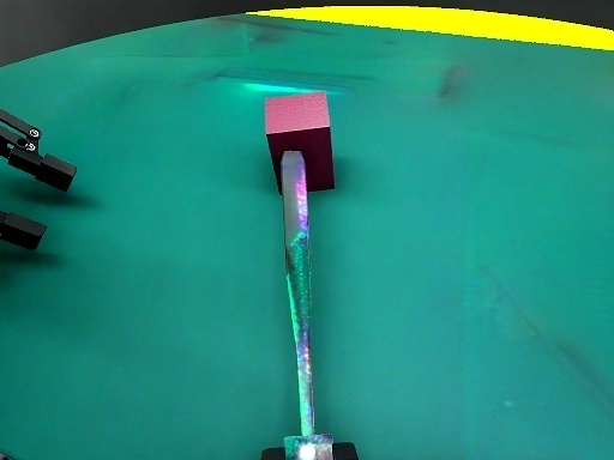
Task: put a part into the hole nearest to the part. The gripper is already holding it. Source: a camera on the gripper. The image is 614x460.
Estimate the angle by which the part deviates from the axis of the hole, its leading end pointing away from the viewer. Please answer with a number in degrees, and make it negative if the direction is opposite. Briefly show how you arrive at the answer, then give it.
If it were straight, the part would be seen about 43° from end-on
It's seen about 46° from end-on
Its back end leans 46 - 43 = 3° away from the viewer, so its leading end points toward the viewer
Answer: -3

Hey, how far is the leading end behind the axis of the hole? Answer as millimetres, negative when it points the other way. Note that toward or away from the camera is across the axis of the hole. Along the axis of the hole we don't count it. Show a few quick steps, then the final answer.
Leading end at x=292, y=152, hole at x=291, y=152
Gap along the axis ≈ 1.2 mm
Pushed straight in, it lands at x=291, y=150
Its miss has a component of 2.1 px toward the viewer
Scale that way ≈ 1.36 px/mm
Offset = 2.1 / 1.36 = 1.5 mm
Answer: -1.5
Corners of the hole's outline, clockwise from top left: x=278, y=151, x=304, y=148, x=305, y=153, x=279, y=156
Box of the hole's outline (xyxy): [278, 148, 305, 156]
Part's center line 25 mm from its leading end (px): x=294, y=187
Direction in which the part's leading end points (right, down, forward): [-0.06, -0.82, 0.57]
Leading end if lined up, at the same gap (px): x=291, y=154
